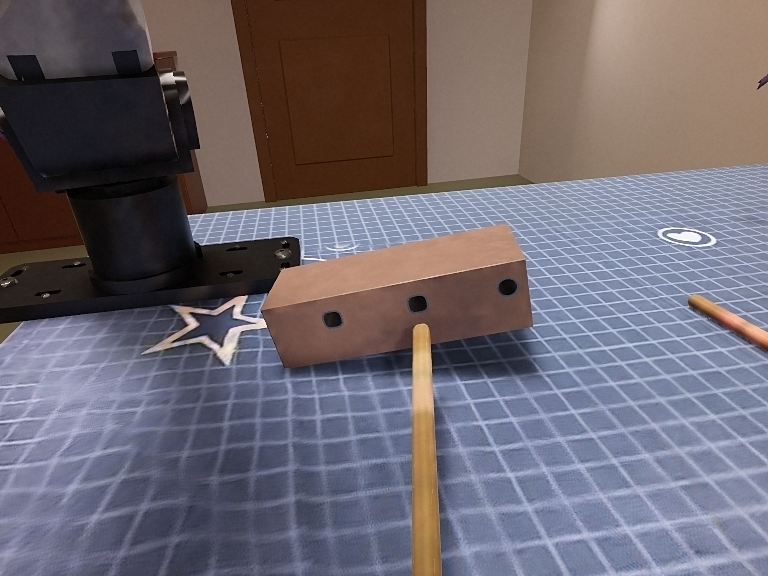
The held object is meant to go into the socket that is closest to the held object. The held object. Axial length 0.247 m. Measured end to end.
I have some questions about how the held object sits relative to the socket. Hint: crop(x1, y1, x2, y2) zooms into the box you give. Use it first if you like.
crop(370, 240, 490, 360)
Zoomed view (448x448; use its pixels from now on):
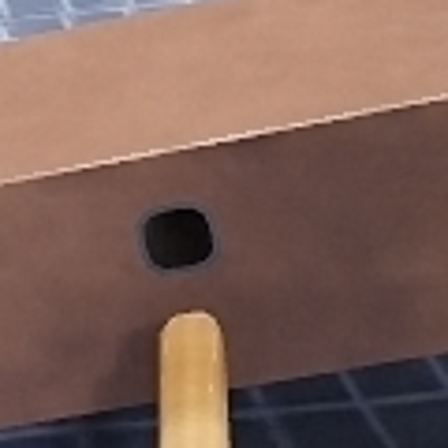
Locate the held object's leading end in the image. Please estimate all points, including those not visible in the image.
(192, 330)
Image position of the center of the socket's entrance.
(178, 238)
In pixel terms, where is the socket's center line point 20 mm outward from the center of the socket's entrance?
(180, 329)
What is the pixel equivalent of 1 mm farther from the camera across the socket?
7.2
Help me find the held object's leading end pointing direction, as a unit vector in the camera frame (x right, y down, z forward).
[0.06, -0.45, 0.89]
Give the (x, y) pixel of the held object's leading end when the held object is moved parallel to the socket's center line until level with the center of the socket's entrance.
(189, 260)
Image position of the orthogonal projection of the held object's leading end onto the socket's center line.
(179, 308)
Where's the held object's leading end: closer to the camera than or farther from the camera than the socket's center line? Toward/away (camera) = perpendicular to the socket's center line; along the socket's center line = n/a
Farther
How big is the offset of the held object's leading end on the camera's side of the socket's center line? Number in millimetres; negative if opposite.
-3.0
